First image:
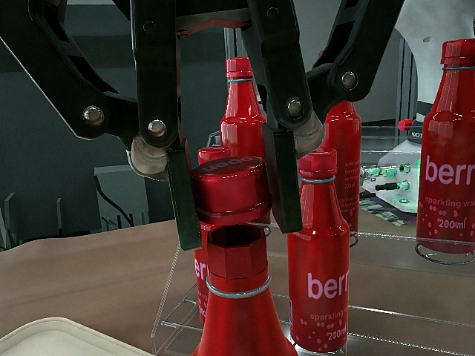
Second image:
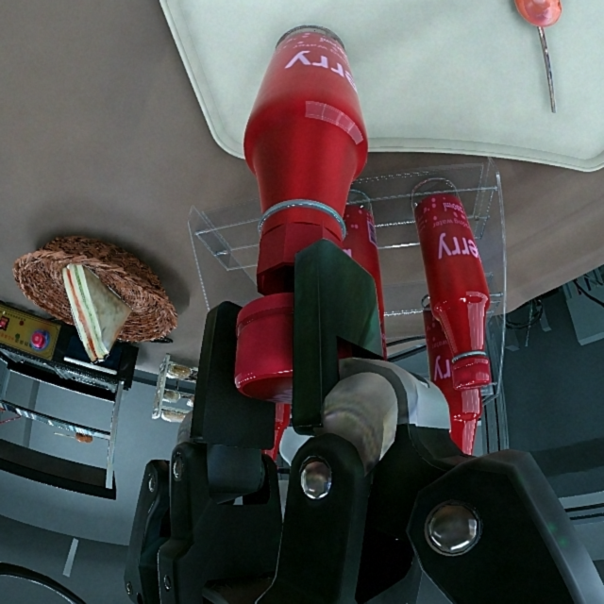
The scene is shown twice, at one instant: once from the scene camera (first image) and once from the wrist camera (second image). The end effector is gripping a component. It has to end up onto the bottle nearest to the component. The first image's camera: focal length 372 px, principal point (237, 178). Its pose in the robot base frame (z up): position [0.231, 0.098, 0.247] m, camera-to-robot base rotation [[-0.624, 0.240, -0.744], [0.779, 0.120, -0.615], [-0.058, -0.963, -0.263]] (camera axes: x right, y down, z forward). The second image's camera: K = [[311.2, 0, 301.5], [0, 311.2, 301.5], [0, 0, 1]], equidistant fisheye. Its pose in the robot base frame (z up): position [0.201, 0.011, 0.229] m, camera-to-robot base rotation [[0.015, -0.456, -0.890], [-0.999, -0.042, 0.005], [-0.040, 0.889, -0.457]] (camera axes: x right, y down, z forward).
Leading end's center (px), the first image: (234, 208)
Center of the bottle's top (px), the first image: (236, 234)
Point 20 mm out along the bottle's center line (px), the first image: (232, 185)
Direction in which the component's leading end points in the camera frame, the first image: [0.14, 0.95, 0.29]
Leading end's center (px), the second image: (295, 324)
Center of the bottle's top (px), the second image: (298, 286)
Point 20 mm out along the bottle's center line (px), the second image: (295, 359)
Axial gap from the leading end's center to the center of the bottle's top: 11.0 mm
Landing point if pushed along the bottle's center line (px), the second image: (297, 286)
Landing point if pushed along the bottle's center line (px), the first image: (235, 235)
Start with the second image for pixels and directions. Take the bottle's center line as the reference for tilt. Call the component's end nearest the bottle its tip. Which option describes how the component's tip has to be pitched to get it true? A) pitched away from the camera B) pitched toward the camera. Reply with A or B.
B
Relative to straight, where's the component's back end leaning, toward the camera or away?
It's leaning toward the camera.
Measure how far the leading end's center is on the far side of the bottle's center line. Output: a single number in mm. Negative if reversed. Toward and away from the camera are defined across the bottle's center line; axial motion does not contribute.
-0.4
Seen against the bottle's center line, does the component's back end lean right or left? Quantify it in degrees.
2° right
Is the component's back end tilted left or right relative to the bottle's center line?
Right
